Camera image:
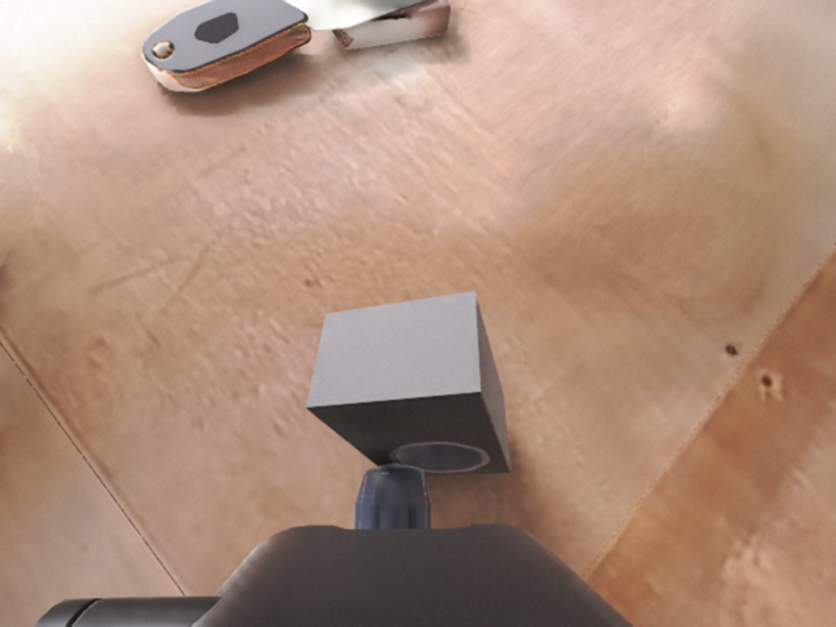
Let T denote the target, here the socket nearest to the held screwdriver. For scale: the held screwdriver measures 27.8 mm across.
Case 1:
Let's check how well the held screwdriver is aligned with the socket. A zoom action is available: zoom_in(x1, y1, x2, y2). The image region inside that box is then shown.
zoom_in(180, 347, 460, 627)
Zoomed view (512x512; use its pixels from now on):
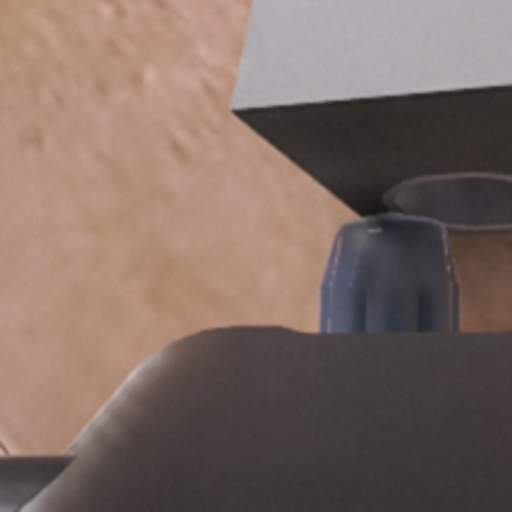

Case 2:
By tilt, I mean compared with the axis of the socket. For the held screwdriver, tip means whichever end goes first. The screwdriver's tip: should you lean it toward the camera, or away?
away

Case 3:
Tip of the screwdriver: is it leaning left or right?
Left.

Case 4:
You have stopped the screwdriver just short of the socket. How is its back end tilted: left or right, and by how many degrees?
Right, 2°

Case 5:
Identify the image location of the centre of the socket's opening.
(474, 203)

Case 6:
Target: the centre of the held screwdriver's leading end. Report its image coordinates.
(391, 211)

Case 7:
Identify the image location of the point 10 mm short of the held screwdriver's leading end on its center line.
(390, 263)

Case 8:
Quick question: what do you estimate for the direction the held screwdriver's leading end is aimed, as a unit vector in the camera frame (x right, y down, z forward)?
[0.00, -0.94, 0.35]

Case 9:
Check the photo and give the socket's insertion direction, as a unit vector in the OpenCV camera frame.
[0.04, -0.81, 0.59]

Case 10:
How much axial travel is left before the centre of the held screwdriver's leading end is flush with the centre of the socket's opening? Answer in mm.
2.0 mm

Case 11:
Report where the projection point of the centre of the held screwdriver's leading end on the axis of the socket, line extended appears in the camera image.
(474, 213)

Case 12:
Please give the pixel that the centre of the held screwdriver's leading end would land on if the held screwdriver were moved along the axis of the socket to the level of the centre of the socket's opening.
(392, 202)
